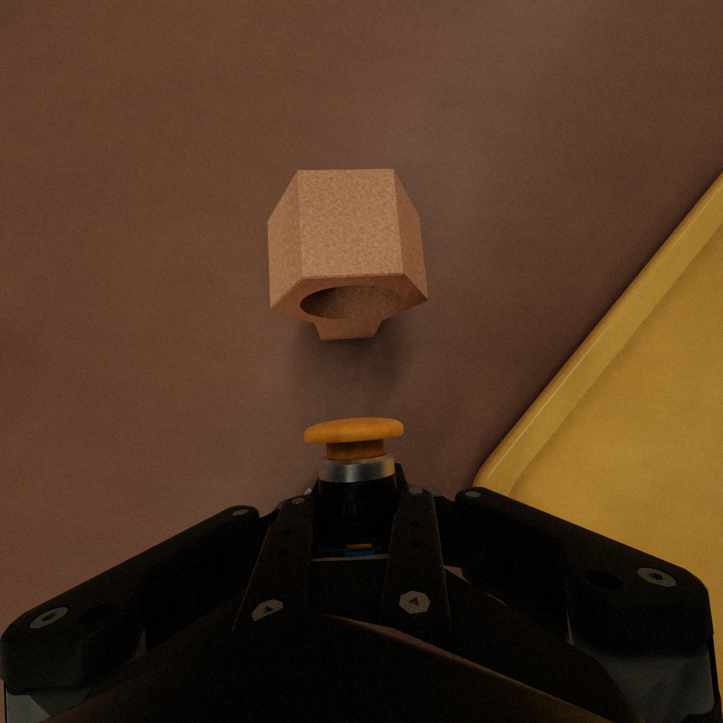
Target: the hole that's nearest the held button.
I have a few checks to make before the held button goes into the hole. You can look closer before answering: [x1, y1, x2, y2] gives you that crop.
[110, 220, 550, 660]
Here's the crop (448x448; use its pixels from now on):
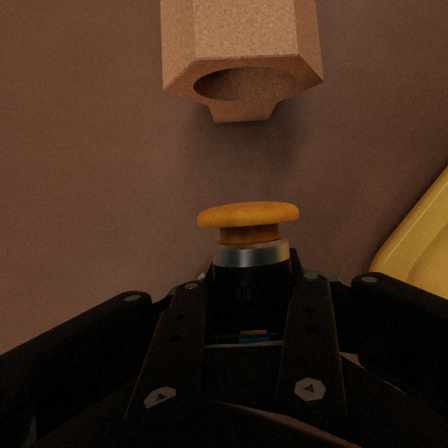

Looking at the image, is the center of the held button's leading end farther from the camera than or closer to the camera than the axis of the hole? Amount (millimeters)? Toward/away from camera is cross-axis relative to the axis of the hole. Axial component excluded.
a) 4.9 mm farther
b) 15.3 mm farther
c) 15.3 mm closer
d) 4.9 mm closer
d

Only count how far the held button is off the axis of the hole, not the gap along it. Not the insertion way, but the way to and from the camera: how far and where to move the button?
4.9 mm farther from the camera

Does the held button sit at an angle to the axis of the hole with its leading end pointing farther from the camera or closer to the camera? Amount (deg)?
Farther, 1°
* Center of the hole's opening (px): [245, 86]
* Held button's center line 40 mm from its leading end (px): [254, 310]
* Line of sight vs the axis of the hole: 71°
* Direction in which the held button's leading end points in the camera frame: [-0.07, -0.98, 0.16]
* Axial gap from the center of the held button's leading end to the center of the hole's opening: 48.9 mm
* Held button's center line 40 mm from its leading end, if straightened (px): [254, 309]
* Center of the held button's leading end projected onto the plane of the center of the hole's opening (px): [239, 83]
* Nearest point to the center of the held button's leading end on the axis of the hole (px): [252, 201]
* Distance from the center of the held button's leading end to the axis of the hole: 5.4 mm
